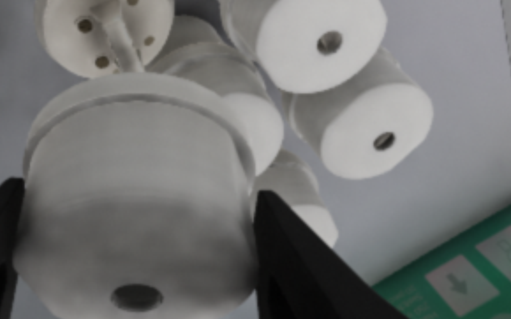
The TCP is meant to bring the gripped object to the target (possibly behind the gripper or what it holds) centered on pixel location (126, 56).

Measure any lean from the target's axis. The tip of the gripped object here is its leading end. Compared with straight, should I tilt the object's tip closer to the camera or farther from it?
Farther from the camera.
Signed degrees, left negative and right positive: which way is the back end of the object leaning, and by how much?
-13°
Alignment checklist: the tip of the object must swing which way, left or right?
left
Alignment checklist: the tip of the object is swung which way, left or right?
right
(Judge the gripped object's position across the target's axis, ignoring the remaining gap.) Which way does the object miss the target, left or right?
left
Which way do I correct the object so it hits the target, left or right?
right
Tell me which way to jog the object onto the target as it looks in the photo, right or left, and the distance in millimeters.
Right, 4 millimeters
